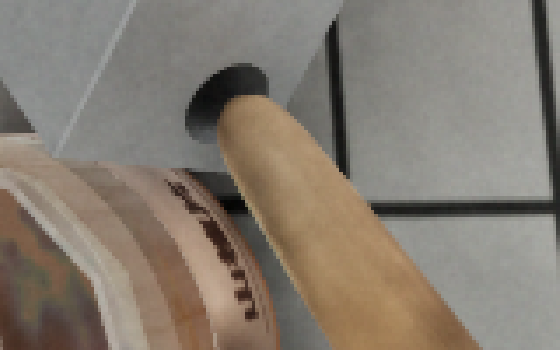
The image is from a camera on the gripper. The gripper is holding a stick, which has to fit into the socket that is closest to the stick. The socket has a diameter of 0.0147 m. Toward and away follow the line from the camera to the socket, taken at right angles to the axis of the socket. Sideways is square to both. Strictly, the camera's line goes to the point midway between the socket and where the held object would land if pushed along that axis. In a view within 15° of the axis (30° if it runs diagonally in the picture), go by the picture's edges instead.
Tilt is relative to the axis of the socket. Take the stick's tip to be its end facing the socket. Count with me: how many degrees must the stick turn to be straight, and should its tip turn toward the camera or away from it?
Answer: 11 degrees, toward the camera.
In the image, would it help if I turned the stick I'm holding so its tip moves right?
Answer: No
